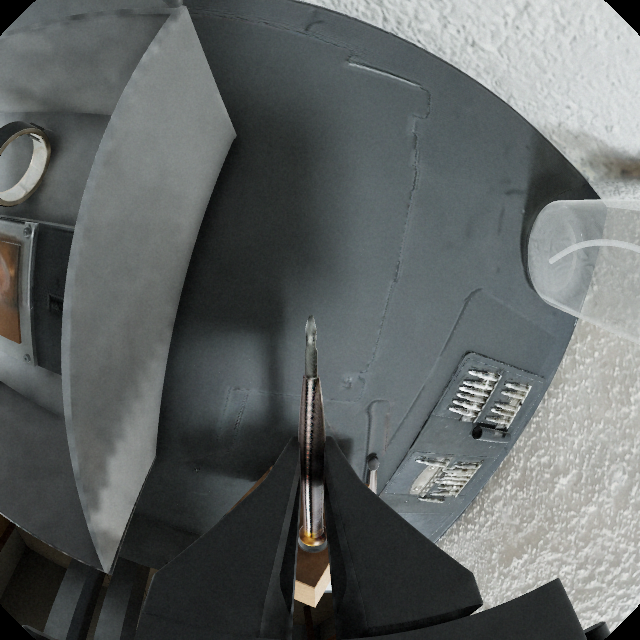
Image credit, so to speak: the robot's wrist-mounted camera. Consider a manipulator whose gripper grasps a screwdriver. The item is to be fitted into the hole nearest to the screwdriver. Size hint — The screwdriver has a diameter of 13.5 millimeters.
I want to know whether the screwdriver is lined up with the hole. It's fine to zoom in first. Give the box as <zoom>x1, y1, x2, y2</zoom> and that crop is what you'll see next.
<zoom>270, 460, 380, 570</zoom>
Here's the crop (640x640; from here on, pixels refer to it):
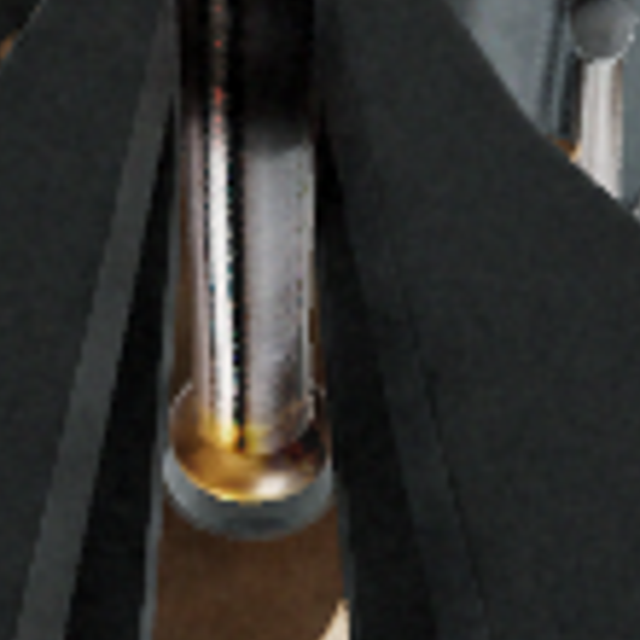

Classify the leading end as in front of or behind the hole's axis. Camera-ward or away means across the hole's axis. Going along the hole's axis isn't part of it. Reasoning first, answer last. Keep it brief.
Leading end at [253, 444], hole at [251, 464]
Gap along the axis ≈ 6.0 mm
Pushed straight in, it lands at [253, 478]
Its miss has a component of 14.0 px toward the viewer
Scale that way ≈ 9.29 px/mm
Offset = 14.0 / 9.29 = 1.5 mm
Final answer: in front
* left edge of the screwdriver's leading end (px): [169, 443]
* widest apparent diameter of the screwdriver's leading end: 167 px
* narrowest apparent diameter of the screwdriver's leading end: 128 px
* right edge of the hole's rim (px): [338, 463]
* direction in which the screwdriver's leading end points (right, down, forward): [-0.01, 0.96, 0.27]
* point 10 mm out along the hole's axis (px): [250, 405]
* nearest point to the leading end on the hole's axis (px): [250, 429]
